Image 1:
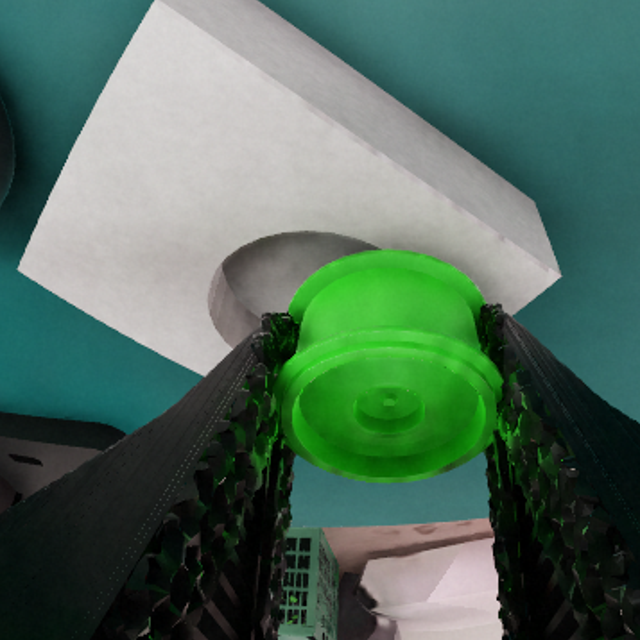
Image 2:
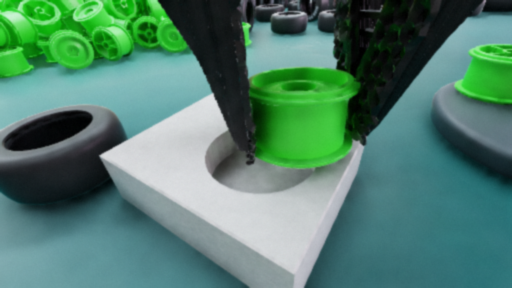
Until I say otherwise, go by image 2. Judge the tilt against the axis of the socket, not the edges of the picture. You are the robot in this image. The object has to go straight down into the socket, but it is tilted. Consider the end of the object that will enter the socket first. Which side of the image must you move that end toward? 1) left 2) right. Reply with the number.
1
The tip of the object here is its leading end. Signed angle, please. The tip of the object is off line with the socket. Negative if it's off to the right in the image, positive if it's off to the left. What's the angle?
-2°
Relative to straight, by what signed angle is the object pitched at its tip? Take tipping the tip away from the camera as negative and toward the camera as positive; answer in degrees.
+7°
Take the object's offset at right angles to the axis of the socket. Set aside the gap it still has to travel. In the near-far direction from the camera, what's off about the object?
It's too far from the camera.
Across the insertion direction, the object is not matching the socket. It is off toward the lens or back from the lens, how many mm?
Back from the lens, 2 mm.
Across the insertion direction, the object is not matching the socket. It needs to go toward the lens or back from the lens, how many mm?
Toward the lens, 2 mm.
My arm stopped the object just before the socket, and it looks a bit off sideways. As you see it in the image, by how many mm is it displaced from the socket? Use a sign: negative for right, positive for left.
-12 mm
